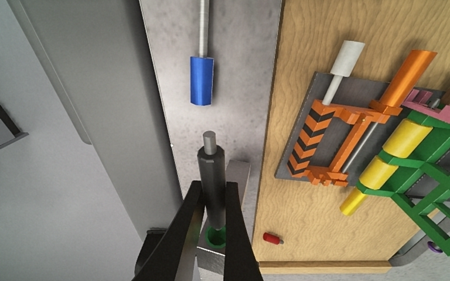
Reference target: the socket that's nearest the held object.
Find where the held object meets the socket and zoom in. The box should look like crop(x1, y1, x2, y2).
crop(160, 170, 270, 280)
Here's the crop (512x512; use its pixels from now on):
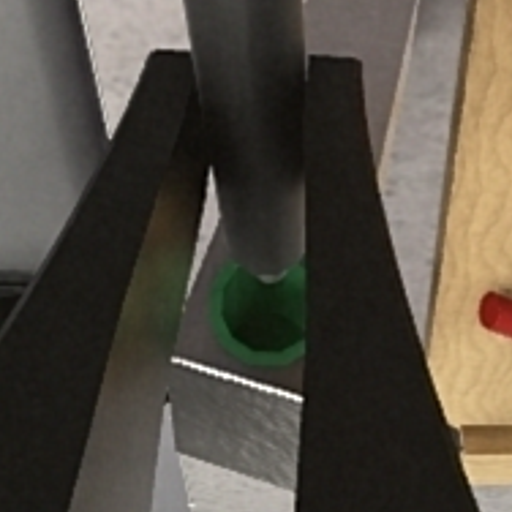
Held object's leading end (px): (271, 265)
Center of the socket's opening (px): (269, 301)
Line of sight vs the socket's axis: 28.8 degrees
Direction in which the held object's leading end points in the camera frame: [0.02, 0.79, 0.62]
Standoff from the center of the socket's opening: 8.0 mm
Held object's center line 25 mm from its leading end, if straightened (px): (272, 172)
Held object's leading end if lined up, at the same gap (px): (269, 276)
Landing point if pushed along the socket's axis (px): (270, 291)

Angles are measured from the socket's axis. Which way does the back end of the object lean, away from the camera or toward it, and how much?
Toward the camera, 6.1 degrees.

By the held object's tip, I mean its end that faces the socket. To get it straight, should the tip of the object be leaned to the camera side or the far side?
Lean it 6.1° to the camera side.

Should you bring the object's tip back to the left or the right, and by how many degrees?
The left, 3.0°

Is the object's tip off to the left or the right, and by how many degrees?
The right, 3.0°

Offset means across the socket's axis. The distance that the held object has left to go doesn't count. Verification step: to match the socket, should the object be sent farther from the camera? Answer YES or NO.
NO

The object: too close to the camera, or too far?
Too far
